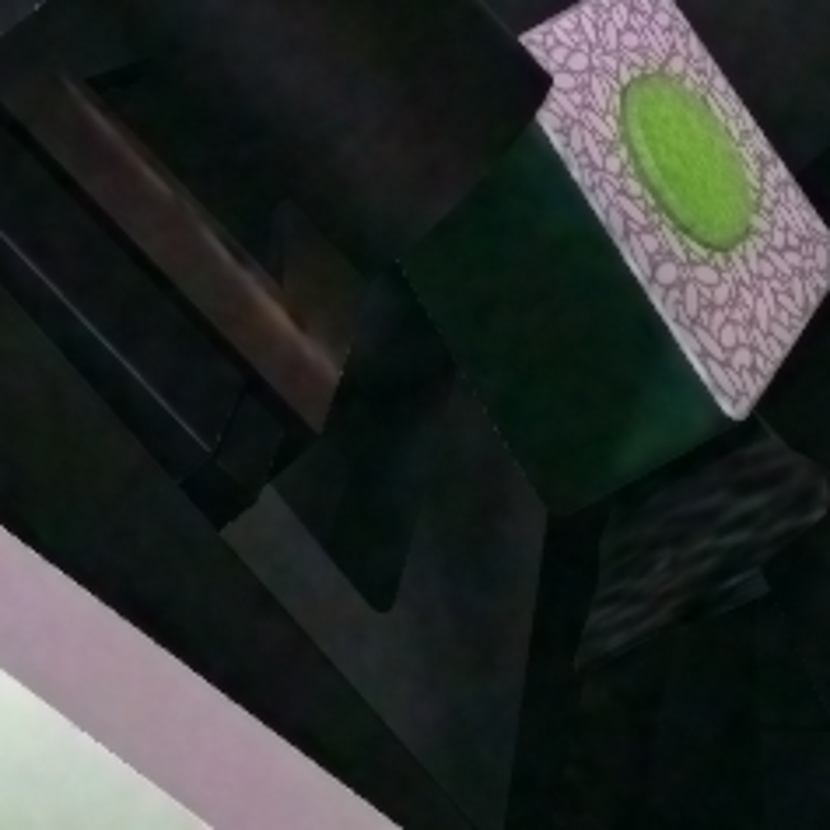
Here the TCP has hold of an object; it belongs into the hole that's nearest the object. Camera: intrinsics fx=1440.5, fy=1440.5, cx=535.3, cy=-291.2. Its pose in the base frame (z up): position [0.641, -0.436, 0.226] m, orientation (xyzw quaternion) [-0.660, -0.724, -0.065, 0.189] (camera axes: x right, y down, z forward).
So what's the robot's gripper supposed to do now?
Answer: Tilt the object's rear end 11° farther from the camera, pivoting on its leading end. Roll it 18° counterclockwise, as seen from its rear end. Move the object 0.6 cm up in the image. Then guide it straight in.
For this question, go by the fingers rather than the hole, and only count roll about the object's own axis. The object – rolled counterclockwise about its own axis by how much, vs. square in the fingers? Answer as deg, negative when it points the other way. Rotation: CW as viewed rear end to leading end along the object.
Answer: -16
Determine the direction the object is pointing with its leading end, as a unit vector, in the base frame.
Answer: [0.55, -0.46, -0.69]
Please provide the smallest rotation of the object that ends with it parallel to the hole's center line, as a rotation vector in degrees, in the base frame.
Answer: [-9, -4, -5]
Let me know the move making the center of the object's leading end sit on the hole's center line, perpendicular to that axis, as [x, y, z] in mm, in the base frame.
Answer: [-4.7, -2.8, -1.5]
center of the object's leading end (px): (531, 263)
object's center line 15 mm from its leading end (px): (640, 194)
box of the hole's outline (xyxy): [119, 85, 461, 633]
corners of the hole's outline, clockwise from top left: (257, 85), (461, 349), (389, 633), (119, 295)
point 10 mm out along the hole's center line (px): (389, 282)
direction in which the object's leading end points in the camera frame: [-0.71, 0.60, 0.37]
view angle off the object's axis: 56°
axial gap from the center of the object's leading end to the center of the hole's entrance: 2.5 cm
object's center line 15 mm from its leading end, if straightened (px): (652, 191)
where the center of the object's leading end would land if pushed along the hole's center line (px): (341, 376)
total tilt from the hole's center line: 11°
